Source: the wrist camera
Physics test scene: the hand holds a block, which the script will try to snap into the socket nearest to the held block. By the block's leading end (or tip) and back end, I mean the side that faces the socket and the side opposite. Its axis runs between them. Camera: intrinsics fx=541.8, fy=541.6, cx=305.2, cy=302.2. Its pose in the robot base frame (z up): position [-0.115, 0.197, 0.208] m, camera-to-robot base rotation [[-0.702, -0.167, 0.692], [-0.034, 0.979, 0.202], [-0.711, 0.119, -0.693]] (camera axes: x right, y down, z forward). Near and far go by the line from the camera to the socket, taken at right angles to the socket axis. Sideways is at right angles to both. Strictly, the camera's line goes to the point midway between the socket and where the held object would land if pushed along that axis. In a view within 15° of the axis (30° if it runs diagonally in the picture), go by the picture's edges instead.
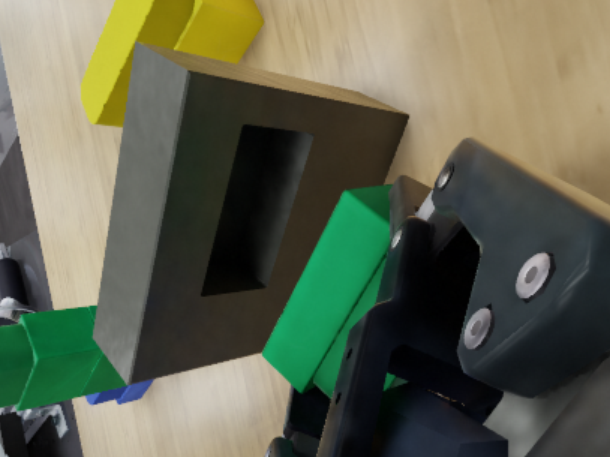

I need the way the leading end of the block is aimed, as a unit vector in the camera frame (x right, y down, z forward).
[-0.69, -0.62, 0.36]
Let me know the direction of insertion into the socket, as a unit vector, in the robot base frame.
[0.92, -0.38, 0.00]
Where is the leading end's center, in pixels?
(327, 271)
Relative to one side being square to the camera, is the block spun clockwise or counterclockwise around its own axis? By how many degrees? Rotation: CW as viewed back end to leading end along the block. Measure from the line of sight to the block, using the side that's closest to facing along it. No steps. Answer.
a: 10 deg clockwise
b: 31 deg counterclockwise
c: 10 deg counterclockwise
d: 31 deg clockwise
b
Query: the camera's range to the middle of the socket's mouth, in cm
19.7 cm
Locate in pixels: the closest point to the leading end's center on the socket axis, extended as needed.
(329, 271)
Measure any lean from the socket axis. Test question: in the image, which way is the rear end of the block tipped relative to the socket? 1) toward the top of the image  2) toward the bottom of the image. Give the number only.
2
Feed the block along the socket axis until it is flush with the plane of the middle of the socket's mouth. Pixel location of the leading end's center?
(255, 216)
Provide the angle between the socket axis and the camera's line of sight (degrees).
46
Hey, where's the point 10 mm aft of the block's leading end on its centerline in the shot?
(350, 291)
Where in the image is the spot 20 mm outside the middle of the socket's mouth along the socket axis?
(291, 242)
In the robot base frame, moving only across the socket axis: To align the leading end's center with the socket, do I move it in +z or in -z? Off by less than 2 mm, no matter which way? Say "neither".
neither
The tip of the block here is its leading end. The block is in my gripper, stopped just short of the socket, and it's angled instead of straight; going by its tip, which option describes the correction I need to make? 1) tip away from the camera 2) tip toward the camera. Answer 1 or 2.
1
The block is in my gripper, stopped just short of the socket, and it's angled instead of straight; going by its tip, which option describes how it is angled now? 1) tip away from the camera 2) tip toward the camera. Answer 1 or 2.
2
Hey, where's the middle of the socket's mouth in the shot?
(256, 216)
